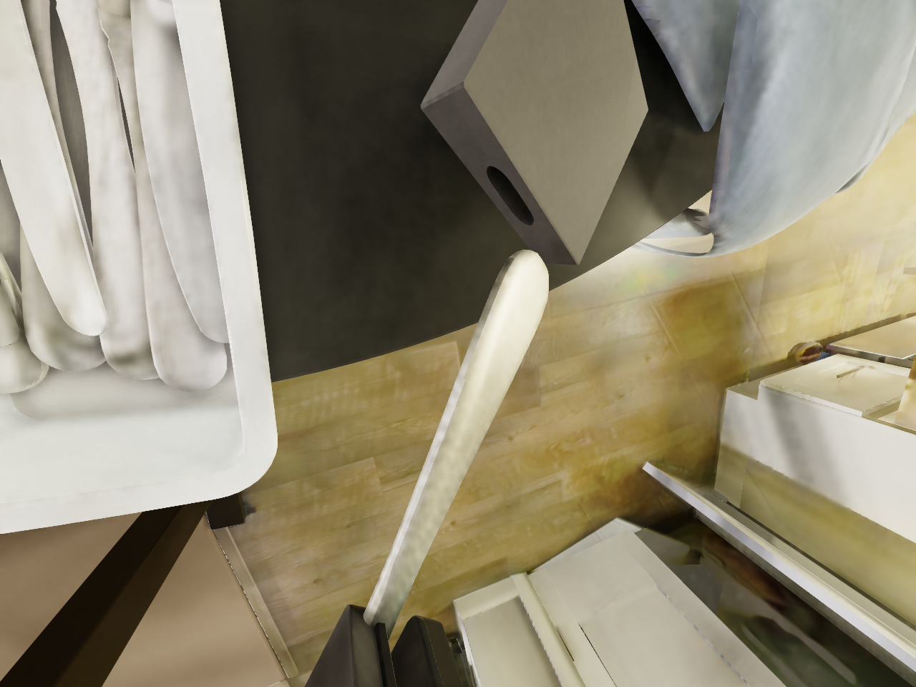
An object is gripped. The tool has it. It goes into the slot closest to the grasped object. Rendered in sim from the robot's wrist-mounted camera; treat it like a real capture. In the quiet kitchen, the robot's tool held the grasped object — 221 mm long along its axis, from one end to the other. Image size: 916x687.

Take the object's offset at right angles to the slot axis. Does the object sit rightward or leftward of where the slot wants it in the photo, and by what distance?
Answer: Rightward, 13.2 mm
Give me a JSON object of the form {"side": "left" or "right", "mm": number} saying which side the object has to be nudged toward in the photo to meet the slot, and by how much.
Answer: {"side": "left", "mm": 13.2}
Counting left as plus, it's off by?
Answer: -13.2 mm
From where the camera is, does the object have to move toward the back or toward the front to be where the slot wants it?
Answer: front
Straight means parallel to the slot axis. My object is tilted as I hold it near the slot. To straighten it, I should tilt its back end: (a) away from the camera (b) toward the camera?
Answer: a
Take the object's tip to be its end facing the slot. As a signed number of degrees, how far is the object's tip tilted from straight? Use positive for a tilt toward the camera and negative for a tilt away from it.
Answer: -6°
